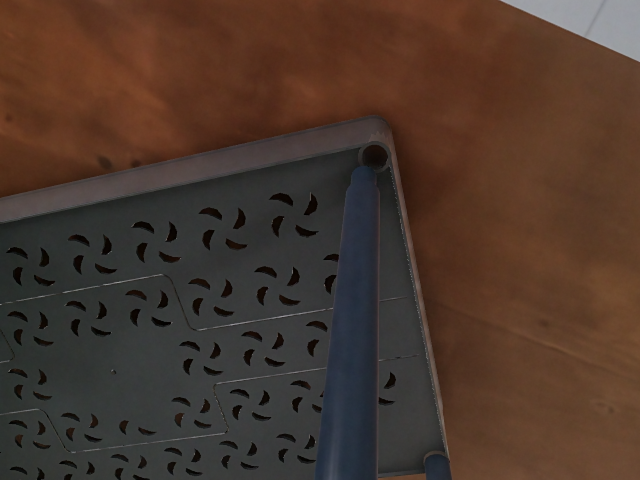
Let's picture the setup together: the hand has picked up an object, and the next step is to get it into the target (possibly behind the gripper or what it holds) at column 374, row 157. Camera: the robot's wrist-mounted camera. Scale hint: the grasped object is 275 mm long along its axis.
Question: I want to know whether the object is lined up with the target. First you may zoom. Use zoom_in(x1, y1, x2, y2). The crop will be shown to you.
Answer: zoom_in(310, 110, 430, 230)
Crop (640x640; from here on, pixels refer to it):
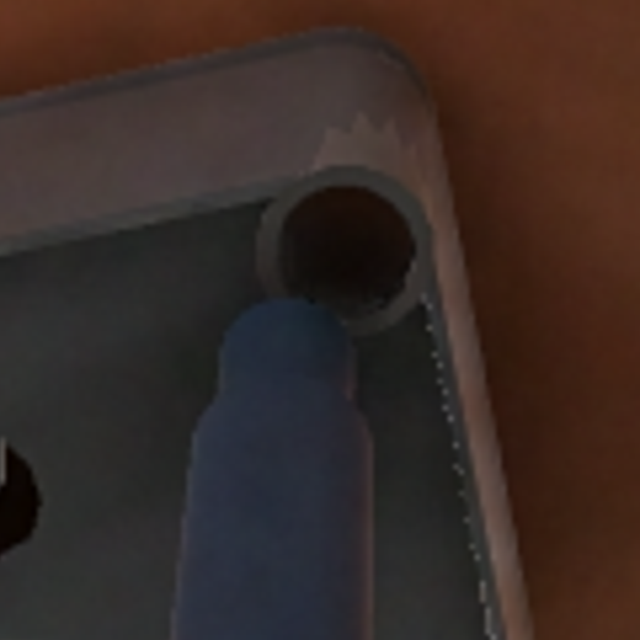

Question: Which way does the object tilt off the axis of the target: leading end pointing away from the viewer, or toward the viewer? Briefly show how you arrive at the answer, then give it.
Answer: Leading end at (287, 358)
30 mm back along its center line: (277, 522)
If it were straight, that would be at (283, 463)
The difference has a component of 60.5 px away from the viewer
At about 11.16 px/mm, that's 60.5 / 11.16 = 5.4 mm
Its back end leans asin(5.4 / 30) = 10° that way, so its leading end points toward the viewer
So: Toward

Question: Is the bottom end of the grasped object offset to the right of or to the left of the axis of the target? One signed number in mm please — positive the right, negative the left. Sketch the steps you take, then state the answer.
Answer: Leading end at (287, 358), target at (344, 253)
Gap along the axis ≈ 2.7 mm
Pushed straight in, it lands at (288, 349)
Its miss has a component of 55.8 px to the left
Scale that way ≈ 10.71 px/mm
Offset = 55.8 / 10.71 = 5.2 mm
So: -5.2

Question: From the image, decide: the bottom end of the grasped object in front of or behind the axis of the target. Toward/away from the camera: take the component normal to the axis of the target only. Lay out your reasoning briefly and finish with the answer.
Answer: Leading end at (287, 358), target at (344, 253)
Gap along the axis ≈ 2.7 mm
Pushed straight in, it lands at (288, 349)
Its miss has a component of 96.9 px away from the viewer
Scale that way ≈ 10.35 px/mm
Offset = 96.9 / 10.35 = 9.4 mm
So: Behind
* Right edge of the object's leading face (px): (355, 359)
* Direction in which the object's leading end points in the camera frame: [0.10, -0.56, 0.82]
